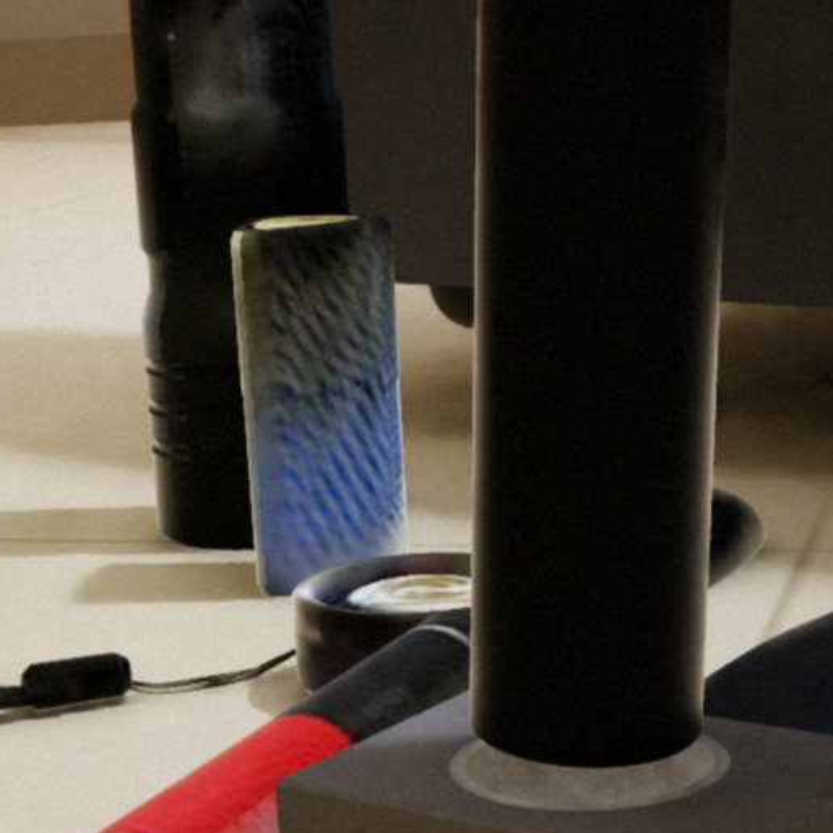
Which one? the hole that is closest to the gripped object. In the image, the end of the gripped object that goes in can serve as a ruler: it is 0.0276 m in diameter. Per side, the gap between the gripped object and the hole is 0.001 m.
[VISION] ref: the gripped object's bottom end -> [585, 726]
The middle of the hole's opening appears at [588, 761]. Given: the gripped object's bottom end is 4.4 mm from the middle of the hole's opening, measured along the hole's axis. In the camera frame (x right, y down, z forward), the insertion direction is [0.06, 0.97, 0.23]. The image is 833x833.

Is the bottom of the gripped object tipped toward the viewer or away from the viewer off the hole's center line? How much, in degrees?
3 deg away

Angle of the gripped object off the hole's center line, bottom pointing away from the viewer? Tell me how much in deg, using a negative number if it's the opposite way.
3

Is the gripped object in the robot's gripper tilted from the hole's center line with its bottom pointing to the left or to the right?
Left

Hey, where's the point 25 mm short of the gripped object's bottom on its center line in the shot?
[590, 525]

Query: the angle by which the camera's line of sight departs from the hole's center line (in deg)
71

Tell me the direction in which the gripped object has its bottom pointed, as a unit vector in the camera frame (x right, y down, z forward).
[0.00, 0.96, 0.28]

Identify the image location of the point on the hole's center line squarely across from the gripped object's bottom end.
[587, 727]

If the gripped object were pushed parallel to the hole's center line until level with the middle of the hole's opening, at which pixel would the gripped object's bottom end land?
[586, 761]

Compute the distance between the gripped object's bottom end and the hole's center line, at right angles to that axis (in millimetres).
0

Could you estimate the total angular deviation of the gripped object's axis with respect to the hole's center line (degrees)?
4
